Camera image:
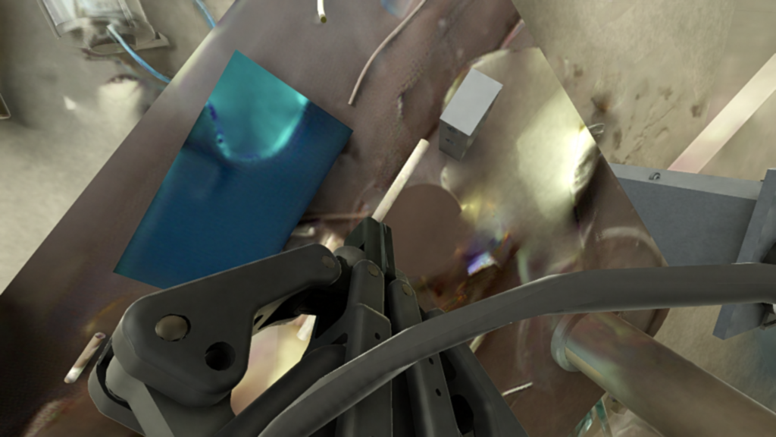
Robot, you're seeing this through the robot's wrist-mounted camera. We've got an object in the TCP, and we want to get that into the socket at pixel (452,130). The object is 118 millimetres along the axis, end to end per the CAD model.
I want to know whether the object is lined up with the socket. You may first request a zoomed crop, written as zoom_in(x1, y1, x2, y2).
zoom_in(370, 100, 480, 210)
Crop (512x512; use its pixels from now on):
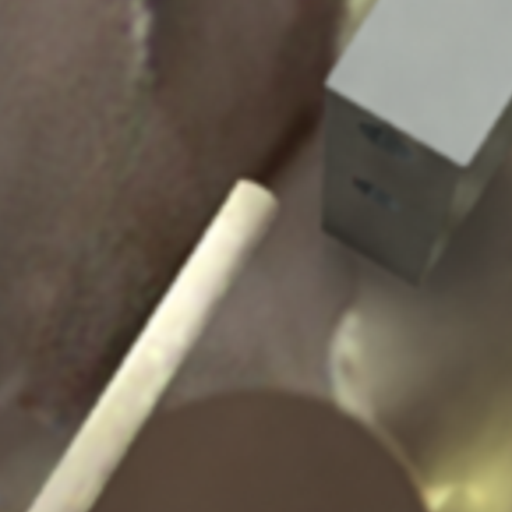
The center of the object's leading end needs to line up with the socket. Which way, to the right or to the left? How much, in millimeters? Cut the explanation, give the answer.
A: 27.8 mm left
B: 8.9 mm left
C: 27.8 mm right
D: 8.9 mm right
D
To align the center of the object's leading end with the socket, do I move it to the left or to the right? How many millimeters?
8.9 mm right
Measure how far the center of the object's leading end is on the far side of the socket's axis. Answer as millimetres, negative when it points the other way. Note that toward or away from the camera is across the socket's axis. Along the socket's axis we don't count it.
-5.4
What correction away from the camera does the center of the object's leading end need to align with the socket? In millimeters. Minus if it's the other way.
+5.4
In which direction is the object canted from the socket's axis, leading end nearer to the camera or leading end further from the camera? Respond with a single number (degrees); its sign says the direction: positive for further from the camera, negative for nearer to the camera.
+8.7
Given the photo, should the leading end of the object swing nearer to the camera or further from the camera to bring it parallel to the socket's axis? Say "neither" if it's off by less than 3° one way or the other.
nearer
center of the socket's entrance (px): x=386, y=141
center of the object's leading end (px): x=259, y=195
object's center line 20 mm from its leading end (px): x=165, y=343
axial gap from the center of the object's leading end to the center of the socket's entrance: 14.0 mm
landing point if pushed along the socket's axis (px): x=328, y=88
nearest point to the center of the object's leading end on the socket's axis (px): x=319, y=245
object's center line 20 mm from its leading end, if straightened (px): x=162, y=346
